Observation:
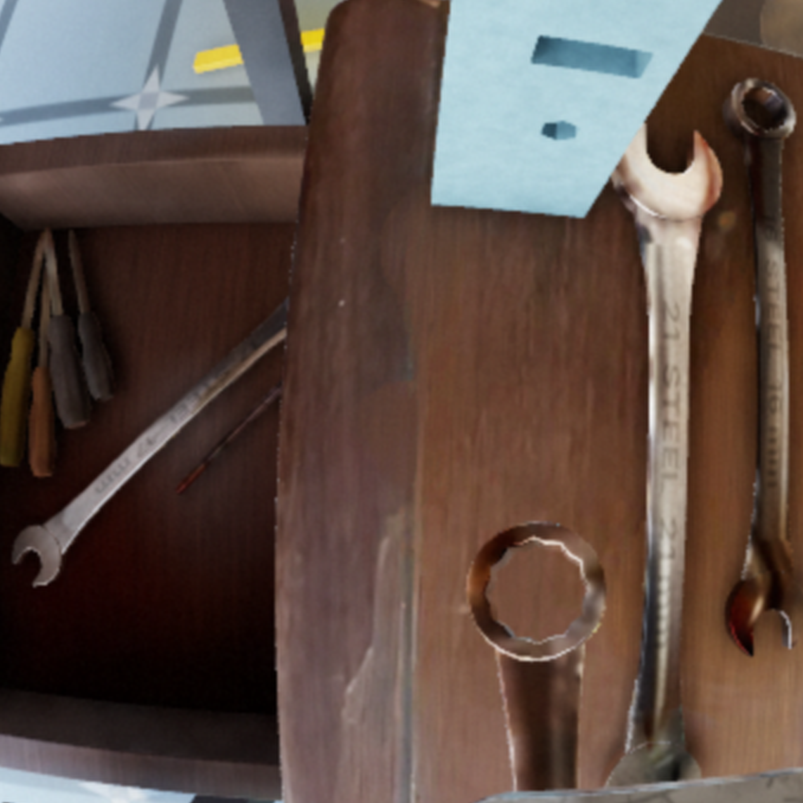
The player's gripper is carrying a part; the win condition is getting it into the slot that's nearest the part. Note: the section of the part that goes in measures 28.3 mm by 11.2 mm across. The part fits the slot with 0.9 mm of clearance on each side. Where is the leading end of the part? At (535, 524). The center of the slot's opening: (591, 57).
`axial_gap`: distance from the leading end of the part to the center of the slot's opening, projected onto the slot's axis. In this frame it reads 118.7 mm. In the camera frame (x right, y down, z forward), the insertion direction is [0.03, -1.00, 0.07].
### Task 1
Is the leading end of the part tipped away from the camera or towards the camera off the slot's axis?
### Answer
Away
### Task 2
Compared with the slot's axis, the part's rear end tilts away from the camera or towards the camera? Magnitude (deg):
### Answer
Towards, 11°
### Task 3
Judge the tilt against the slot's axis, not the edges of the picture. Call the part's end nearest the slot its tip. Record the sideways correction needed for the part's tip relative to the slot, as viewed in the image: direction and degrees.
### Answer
Right, 5°
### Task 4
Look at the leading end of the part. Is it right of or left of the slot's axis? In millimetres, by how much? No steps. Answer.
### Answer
Left, 10.7 mm
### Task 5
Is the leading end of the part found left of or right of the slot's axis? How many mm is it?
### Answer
Left, 10.7 mm
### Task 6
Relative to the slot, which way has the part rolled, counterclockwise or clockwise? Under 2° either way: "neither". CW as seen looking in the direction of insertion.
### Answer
Counterclockwise
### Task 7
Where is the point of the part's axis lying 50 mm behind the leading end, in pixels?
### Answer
(544, 754)
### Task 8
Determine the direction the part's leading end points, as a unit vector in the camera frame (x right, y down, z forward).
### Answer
[-0.04, -0.97, 0.25]
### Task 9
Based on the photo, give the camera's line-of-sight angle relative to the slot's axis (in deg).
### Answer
54°
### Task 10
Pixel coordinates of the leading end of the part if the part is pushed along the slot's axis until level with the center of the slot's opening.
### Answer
(549, 55)
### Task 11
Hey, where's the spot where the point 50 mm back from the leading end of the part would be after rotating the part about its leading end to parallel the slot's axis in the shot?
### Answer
(527, 744)
